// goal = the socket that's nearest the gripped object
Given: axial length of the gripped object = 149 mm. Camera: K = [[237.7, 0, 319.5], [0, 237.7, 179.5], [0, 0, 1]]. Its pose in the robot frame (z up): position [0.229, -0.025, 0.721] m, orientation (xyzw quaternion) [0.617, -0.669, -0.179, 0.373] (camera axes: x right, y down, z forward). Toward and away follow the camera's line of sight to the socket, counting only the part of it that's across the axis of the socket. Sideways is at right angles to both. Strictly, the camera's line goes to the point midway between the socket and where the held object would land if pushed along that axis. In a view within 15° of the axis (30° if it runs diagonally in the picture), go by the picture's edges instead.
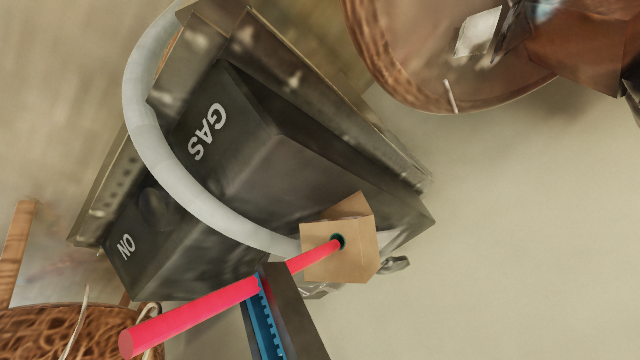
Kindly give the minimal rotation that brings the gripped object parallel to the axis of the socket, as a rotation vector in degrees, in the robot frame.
[-1, 1, 0]

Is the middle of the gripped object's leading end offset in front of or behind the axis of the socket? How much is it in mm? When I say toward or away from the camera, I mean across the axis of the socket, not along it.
2.1 mm behind

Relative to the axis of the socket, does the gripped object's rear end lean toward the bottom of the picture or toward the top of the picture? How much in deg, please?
0.9° down

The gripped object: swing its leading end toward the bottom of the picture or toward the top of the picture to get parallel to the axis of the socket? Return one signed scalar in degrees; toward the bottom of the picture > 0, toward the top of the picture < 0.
0.9

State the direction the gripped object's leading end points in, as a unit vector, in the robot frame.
[-0.66, -0.62, -0.42]

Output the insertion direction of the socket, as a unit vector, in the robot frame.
[-0.67, -0.63, -0.41]

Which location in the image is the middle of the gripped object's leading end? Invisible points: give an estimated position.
(334, 245)

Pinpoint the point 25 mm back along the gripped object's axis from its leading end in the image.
(321, 251)

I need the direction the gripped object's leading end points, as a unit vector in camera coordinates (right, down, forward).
[0.45, 0.06, 0.89]

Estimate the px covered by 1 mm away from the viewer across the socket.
1.1

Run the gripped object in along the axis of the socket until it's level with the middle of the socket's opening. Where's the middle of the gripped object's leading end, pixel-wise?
(336, 244)

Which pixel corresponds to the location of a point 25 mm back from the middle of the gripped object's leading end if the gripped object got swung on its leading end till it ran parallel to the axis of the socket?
(321, 251)

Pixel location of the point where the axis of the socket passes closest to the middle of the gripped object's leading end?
(336, 242)
